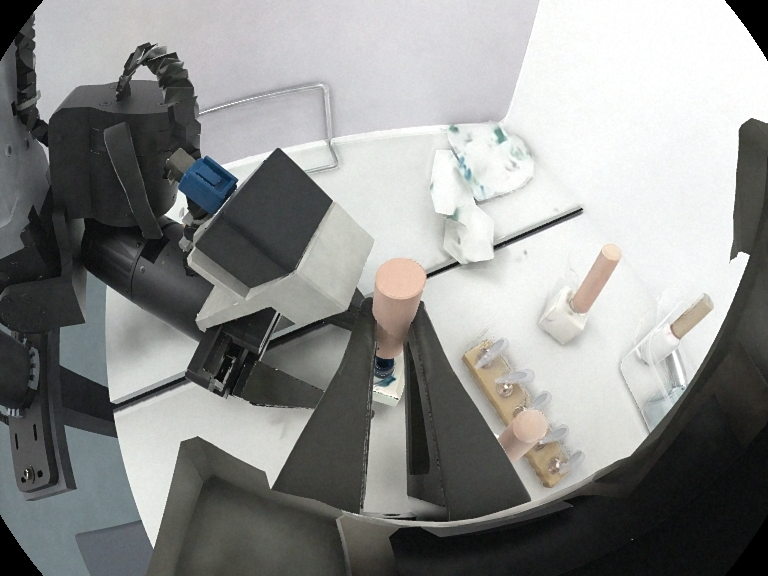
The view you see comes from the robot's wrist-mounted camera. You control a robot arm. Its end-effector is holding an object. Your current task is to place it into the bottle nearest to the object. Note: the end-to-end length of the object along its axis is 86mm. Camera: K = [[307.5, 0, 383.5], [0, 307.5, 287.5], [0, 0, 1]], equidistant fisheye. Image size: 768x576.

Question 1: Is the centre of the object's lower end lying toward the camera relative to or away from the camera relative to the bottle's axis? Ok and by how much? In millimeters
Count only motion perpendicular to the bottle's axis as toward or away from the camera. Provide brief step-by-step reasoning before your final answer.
Bottom at (384, 355), bottle at (383, 360)
Gap along the axis ≈ 2.0 mm
Pushed straight in, it lands at (384, 356)
Its miss has a component of 3.8 px away from the camera
Scale that way ≈ 1.82 px/mm
Offset = 3.8 / 1.82 = 2.1 mm
=> 2.1 mm away
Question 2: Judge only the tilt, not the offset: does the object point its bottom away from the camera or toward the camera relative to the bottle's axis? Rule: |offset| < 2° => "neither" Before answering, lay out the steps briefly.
If it were straight, the object would be seen about 18° from end-on
It's seen about 14° from end-on
Its upper end leans 18 - 14 = 4° toward the camera, so its bottom points away from the camera
=> away
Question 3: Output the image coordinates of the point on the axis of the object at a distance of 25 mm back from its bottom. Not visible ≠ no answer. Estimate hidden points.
(387, 342)
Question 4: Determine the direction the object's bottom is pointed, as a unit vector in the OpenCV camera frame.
[-0.05, 0.45, 0.89]
